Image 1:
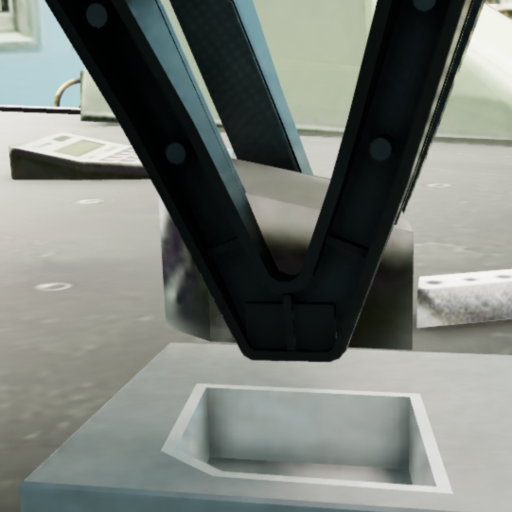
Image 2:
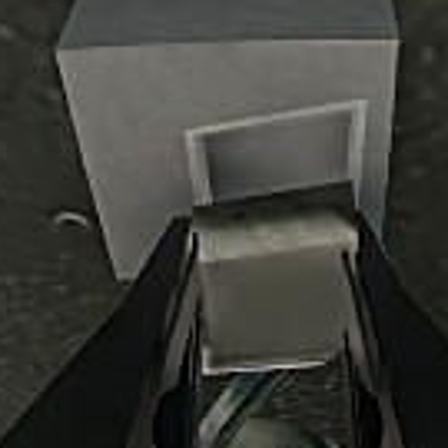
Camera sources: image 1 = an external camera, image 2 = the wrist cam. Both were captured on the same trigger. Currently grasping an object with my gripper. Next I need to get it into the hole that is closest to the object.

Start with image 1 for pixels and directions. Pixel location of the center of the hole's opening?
(307, 430)
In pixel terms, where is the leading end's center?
(291, 313)
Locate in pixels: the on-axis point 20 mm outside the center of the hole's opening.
(304, 306)
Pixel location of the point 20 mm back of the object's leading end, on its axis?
(288, 181)
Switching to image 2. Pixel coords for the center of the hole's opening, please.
(276, 180)
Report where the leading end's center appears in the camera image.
(274, 246)
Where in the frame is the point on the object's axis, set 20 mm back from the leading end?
(273, 321)
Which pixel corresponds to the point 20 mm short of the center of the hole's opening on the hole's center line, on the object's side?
(275, 244)
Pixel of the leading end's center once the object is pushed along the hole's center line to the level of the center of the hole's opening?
(275, 186)
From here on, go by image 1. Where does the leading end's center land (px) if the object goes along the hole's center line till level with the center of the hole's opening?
(294, 429)
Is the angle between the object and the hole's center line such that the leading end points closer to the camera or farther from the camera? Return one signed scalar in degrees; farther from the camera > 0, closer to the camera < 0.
0
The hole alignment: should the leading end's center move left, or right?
right
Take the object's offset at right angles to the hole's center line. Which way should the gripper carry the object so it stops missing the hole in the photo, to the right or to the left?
It should carry it to the right.
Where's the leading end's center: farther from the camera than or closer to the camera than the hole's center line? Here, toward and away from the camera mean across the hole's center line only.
farther
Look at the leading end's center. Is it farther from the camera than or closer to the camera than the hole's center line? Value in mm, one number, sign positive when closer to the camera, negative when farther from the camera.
-0.8
